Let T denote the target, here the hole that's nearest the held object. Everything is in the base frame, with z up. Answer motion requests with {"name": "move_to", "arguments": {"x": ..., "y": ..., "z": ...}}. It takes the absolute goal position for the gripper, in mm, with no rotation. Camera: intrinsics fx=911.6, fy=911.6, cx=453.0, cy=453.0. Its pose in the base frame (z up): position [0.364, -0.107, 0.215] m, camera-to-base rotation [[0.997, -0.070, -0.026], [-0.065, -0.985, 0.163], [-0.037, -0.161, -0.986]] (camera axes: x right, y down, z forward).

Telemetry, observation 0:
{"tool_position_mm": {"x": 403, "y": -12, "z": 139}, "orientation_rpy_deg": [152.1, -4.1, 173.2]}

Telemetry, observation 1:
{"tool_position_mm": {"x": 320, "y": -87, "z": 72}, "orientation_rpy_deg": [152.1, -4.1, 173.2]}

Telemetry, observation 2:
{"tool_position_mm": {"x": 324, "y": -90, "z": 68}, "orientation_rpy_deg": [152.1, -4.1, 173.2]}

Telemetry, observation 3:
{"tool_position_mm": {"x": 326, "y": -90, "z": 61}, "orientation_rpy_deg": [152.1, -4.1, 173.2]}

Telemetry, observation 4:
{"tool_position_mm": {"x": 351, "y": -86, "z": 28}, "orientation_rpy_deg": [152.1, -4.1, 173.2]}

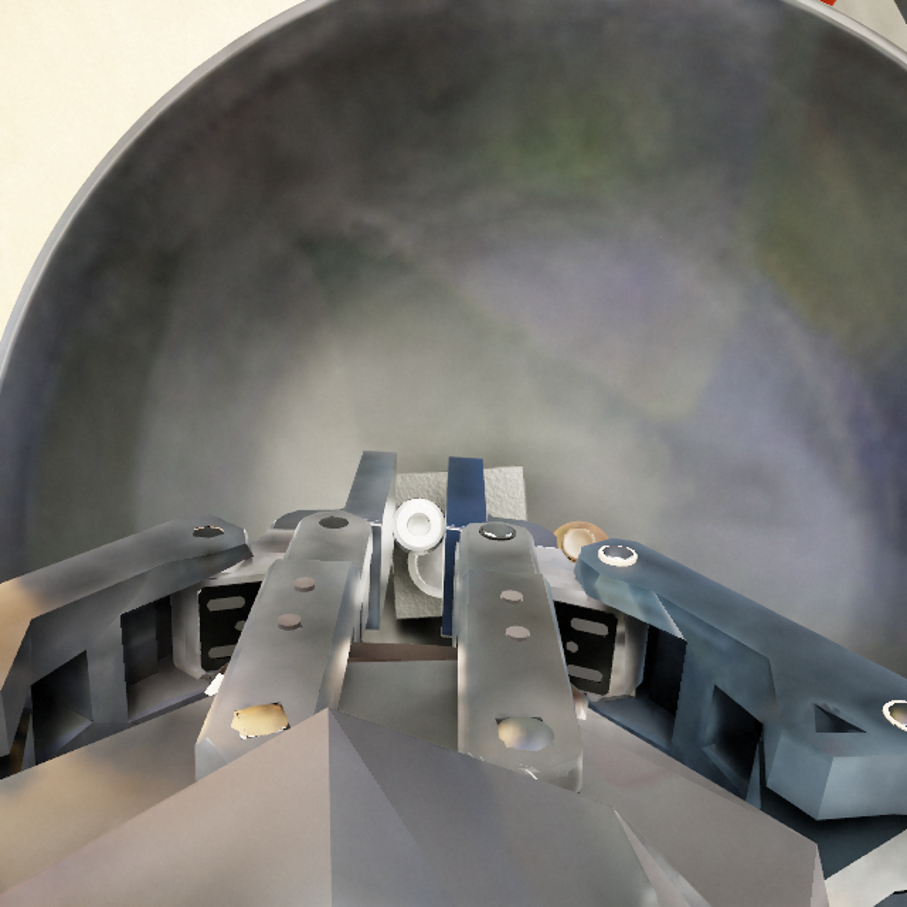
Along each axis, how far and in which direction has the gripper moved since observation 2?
{"x": 27, "y": 4, "z": -40}
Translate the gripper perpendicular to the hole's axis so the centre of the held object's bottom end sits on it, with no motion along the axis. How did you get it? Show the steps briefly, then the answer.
Now at {"x": 351, "y": -86, "z": 28}
Move by {"x": 4, "y": -7, "z": 0}
x: 351 + 4 = 355
y: -86 - 7 = -93
z: 28 + 0 = 28
=> {"name": "move_to", "arguments": {"x": 355, "y": -93, "z": 28}}
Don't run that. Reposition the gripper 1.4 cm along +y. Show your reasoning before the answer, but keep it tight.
Now at {"x": 351, "y": -86, "z": 28}
Move by {"x": 0, "y": 14, "z": 0}
x: 351 + 0 = 351
y: -86 + 14 = -72
z: 28 + 0 = 28
=> {"name": "move_to", "arguments": {"x": 351, "y": -72, "z": 28}}
